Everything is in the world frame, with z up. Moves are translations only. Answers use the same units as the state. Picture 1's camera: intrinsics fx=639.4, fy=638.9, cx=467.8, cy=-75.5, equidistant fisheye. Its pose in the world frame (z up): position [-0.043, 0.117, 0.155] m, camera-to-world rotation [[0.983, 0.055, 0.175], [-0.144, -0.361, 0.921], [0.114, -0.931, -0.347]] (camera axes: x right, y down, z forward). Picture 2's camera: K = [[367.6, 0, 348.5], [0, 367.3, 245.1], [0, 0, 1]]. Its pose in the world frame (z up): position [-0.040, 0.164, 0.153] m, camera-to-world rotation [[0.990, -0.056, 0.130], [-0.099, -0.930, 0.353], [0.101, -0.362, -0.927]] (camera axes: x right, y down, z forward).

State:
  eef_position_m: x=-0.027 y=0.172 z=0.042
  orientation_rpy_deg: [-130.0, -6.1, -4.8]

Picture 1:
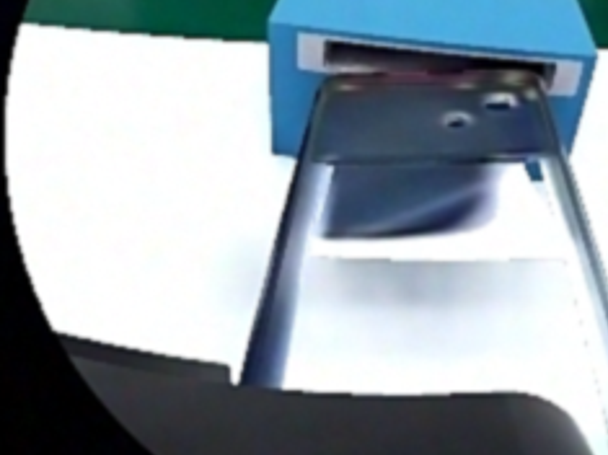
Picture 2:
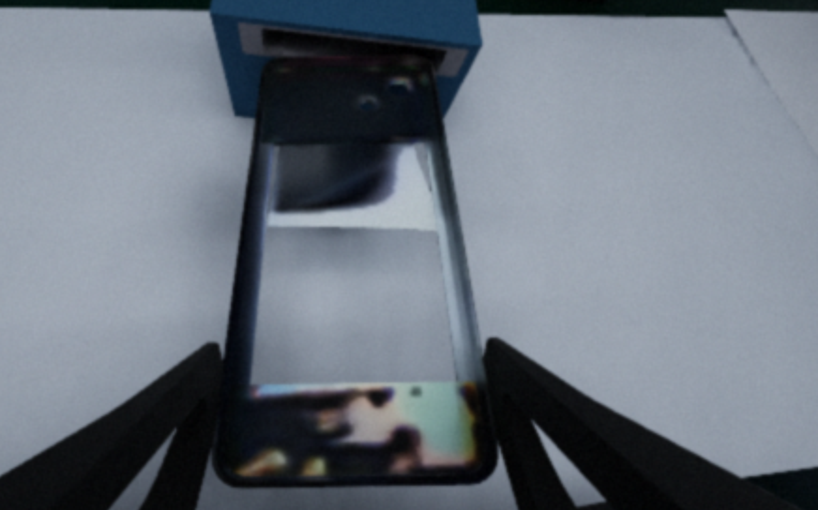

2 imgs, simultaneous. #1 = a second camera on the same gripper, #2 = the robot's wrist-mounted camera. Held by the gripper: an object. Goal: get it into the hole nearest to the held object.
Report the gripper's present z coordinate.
0.042
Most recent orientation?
[-130.0, -6.1, -4.8]
